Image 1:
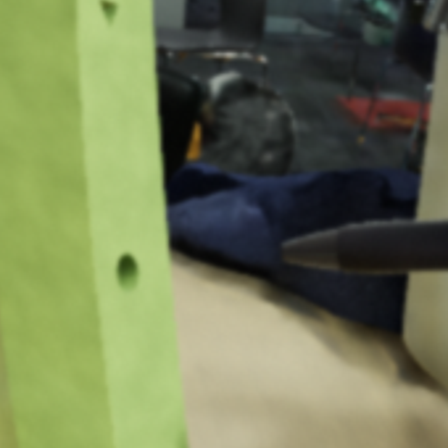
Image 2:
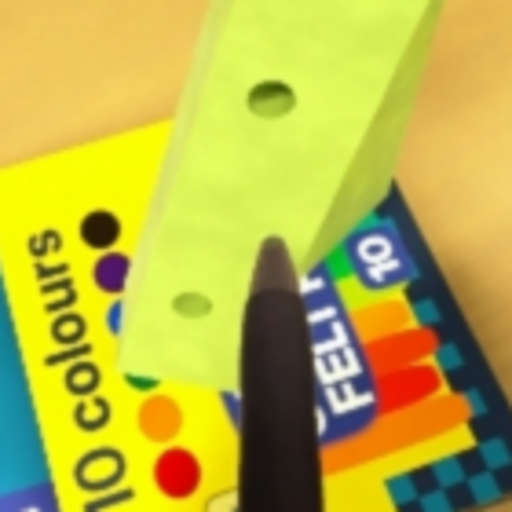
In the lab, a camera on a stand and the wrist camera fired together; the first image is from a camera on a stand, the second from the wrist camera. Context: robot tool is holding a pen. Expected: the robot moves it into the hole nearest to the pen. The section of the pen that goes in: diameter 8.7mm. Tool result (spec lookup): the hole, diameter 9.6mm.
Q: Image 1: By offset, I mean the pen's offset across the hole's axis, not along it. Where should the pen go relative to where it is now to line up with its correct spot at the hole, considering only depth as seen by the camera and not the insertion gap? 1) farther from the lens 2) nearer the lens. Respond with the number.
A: 1

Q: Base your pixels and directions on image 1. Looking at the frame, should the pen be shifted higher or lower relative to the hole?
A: Lower
